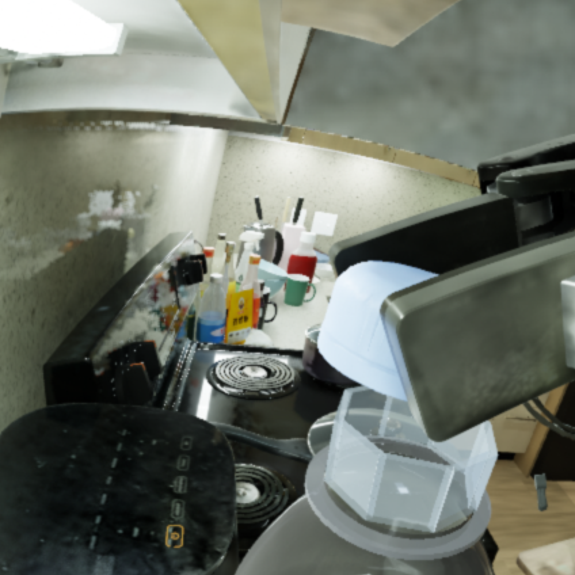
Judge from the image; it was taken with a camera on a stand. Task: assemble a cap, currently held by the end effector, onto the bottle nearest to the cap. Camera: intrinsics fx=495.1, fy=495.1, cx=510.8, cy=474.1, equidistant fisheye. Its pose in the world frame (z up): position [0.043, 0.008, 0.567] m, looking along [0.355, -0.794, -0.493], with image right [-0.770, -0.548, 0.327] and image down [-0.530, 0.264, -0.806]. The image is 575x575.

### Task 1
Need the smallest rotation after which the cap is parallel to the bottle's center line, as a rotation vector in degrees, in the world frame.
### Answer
[-4, 2, 0]
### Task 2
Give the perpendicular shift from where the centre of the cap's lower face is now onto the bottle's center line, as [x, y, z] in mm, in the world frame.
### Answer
[-11.8, 7.4, 0.0]
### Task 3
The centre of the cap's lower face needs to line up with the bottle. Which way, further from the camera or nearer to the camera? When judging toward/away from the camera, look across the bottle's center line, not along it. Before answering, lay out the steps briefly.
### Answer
Bottom at (405, 364), bottle at (417, 420)
Gap along the axis ≈ 3.3 mm
Pushed straight on, it lands at (401, 381)
Its miss has a component of 33.5 px further from the camera
Scale that way ≈ 2.53 px/mm
Offset = 33.5 / 2.53 = 13.2 mm
Answer: nearer
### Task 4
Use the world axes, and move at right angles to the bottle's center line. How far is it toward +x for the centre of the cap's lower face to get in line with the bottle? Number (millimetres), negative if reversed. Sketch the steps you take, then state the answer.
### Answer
Move to the right ≈ 4.3 mm, along [-0.77, -0.64, 0.00]
Move further from the camera ≈ -13.2 mm, along [0.64, -0.77, 0.00]
x: 4.3 × -0.77 + -13.2 × 0.64 = -11.8 mm
Answer: -11.8
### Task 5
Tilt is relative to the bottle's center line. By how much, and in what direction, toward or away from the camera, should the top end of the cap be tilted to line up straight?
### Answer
2° toward the camera
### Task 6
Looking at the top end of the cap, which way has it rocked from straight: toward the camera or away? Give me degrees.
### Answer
Away from the camera, 2°
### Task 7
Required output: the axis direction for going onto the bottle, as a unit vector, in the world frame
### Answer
[0.00, 0.00, -1.00]
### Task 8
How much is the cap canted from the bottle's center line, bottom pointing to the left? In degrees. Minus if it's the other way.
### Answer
4
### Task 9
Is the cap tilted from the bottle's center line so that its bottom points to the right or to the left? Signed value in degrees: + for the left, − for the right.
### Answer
4
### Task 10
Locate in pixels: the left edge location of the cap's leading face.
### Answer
(320, 336)
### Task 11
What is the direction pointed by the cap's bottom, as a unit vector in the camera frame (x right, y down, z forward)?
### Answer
[-0.39, 0.80, 0.45]
